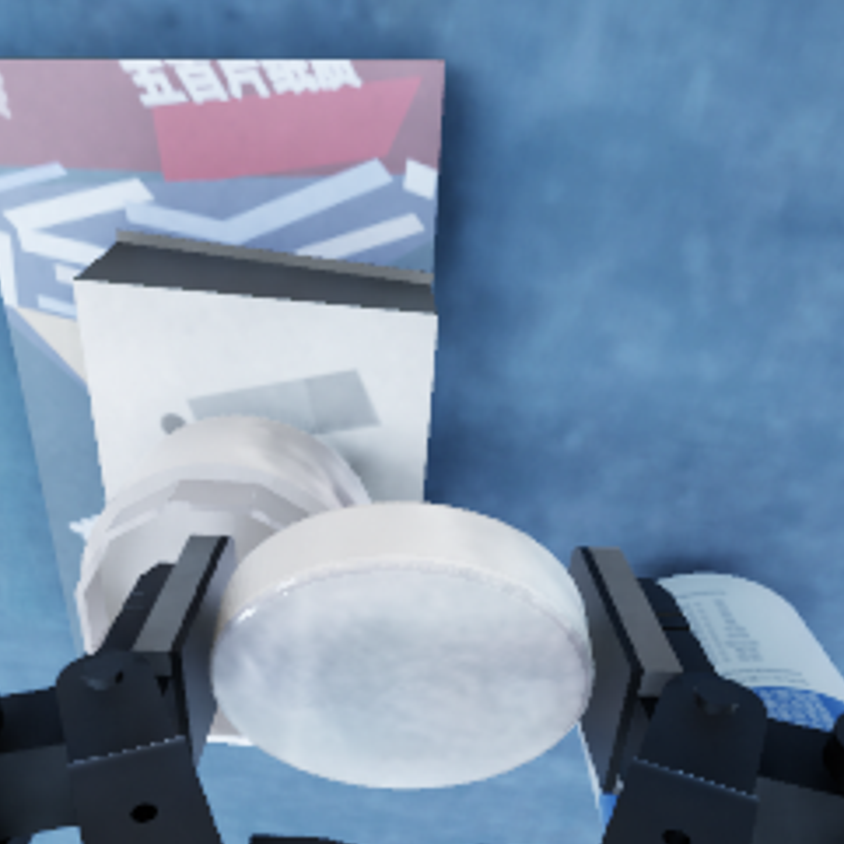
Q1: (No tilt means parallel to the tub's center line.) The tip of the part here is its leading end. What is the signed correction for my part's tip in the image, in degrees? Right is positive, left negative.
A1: 4°
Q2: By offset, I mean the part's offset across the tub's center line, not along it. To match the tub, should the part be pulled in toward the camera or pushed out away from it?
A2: Pushed out
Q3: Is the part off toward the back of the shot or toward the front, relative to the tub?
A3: Toward the front
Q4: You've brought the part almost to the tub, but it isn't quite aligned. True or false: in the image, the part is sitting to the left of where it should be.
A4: False
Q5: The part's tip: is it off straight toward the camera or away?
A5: Toward, by 16°.
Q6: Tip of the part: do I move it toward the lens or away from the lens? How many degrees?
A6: Away from the lens, 16°
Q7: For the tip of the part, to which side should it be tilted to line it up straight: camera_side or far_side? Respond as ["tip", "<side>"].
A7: ["tip", "far_side"]
